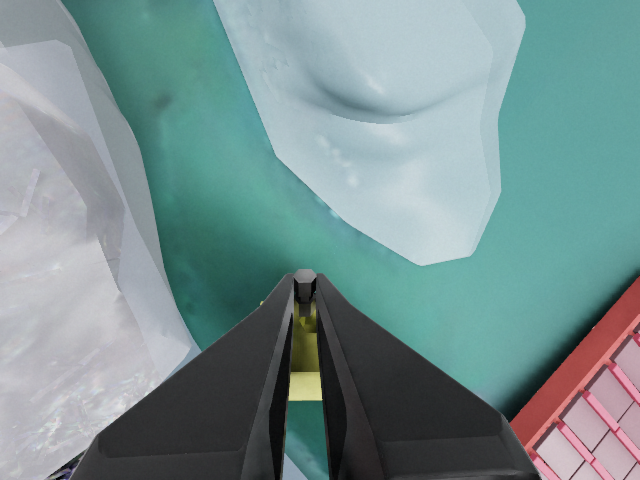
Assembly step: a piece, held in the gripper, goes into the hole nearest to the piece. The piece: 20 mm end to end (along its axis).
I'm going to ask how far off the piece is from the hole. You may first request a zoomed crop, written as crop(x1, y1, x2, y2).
crop(260, 260, 360, 360)
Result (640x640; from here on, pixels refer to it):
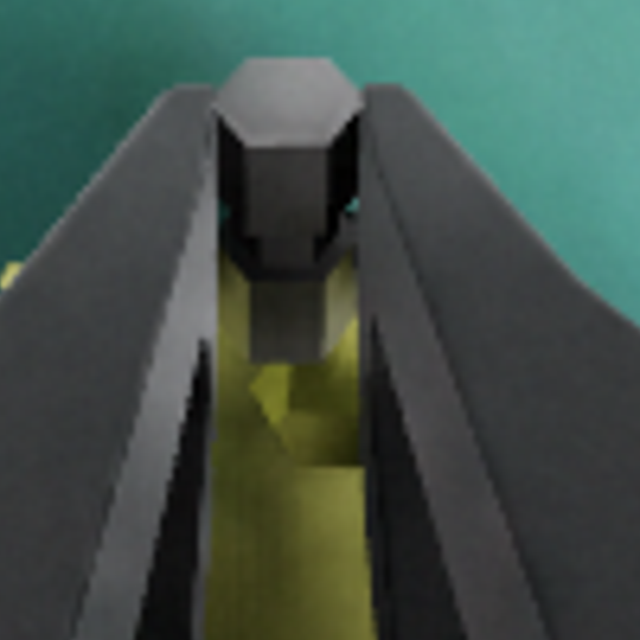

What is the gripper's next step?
Tilt the piece's back end 5° to the right and 8° nearer to the camera, pivoting on its leading end. Move the piece 4.7 mm to the right and 2.5 mm nearer to the camera. Then guide it straight in.
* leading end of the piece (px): (285, 320)
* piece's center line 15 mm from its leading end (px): (286, 153)
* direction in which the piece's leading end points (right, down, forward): [-0.04, 0.86, 0.51]
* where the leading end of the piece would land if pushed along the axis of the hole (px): (282, 349)
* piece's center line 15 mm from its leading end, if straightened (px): (302, 177)
